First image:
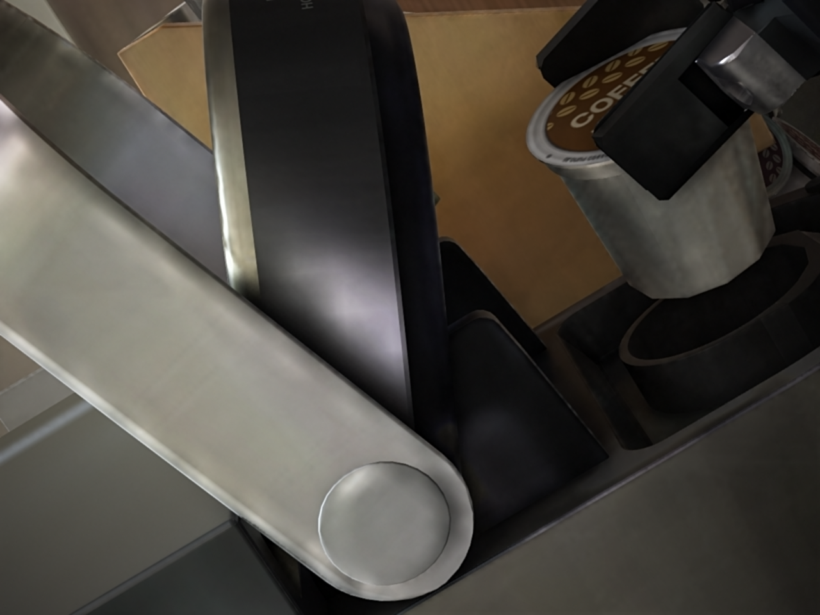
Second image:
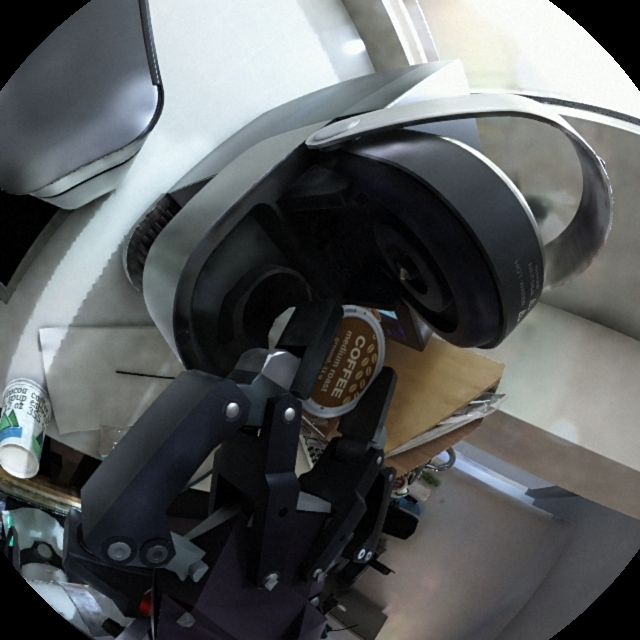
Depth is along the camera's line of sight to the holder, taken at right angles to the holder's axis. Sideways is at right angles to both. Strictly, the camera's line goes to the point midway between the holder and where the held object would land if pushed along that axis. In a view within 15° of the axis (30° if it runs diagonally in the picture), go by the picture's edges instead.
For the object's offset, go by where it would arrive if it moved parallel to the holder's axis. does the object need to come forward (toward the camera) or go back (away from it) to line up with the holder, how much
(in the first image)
forward, 15.7 mm
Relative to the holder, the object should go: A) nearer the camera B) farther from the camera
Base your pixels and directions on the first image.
A
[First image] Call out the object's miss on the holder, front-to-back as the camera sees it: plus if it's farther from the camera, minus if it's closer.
+15.7 mm
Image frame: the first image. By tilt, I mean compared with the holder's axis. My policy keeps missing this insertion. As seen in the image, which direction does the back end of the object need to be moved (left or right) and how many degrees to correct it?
Left, 4 degrees
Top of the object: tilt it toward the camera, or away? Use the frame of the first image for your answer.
Away
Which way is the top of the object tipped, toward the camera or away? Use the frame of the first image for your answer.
toward
